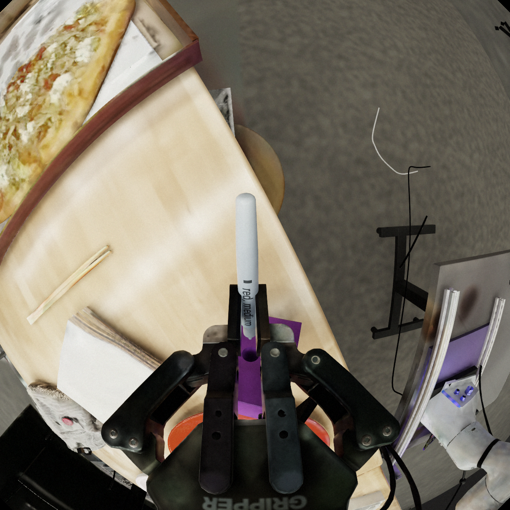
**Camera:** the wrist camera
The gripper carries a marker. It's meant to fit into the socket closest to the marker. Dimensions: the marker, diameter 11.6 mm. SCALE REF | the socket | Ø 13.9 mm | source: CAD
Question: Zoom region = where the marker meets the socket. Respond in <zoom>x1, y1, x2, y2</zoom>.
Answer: <zoom>190, 280, 290, 380</zoom>
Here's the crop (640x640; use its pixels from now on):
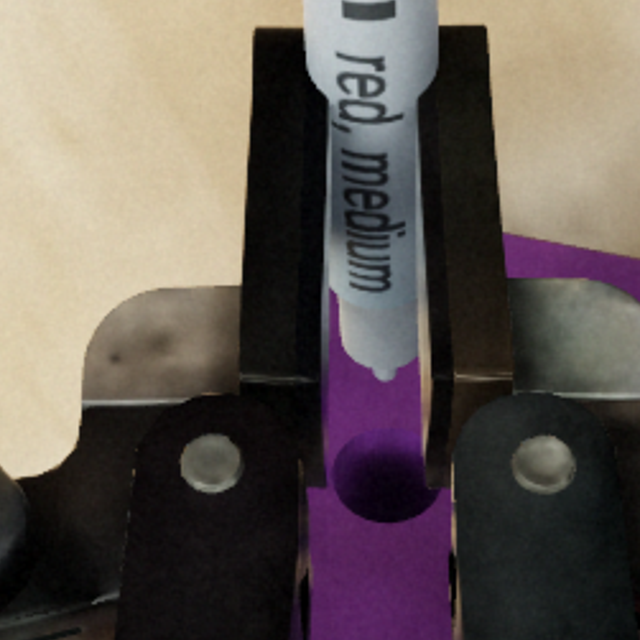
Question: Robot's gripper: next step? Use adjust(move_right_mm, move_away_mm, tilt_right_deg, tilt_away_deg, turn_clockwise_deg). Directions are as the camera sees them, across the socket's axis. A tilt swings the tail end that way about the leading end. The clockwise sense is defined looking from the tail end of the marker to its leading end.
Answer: adjust(0.1, -0.1, 1, 1, 0)
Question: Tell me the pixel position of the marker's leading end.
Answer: [385, 375]
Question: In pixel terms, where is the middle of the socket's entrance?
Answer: [387, 474]
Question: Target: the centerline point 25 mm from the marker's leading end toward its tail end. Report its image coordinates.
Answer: [380, 248]
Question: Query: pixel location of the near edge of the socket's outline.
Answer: [388, 523]
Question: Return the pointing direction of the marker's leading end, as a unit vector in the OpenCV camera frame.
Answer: [0.00, 0.77, 0.63]
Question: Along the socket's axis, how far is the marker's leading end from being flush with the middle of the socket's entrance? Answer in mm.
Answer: 23.7 mm
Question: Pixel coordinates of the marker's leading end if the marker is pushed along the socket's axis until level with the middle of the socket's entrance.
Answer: [387, 473]
